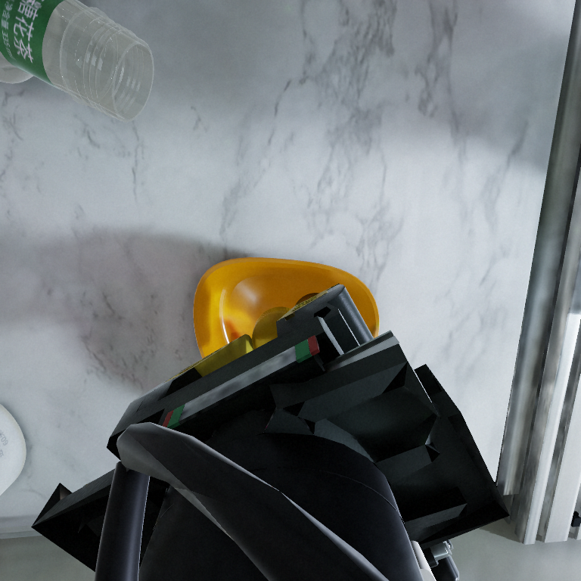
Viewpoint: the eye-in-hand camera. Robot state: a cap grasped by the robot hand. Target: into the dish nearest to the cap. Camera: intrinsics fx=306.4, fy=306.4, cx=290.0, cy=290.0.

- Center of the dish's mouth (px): (283, 339)
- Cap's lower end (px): (281, 332)
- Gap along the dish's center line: 0.006 m
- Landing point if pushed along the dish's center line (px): (280, 328)
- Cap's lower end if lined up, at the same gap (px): (283, 343)
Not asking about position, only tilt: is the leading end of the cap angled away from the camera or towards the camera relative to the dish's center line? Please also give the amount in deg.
1 deg away
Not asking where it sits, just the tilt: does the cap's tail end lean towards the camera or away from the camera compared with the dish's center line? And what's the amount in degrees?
1 deg towards
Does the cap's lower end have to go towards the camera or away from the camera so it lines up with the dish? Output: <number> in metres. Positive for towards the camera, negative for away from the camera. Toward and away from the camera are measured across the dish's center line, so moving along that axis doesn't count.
-0.007
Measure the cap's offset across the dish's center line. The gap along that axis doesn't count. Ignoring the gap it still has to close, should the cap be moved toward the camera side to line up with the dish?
No
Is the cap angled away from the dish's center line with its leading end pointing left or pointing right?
Right
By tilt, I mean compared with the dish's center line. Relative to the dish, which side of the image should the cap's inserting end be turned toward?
Left
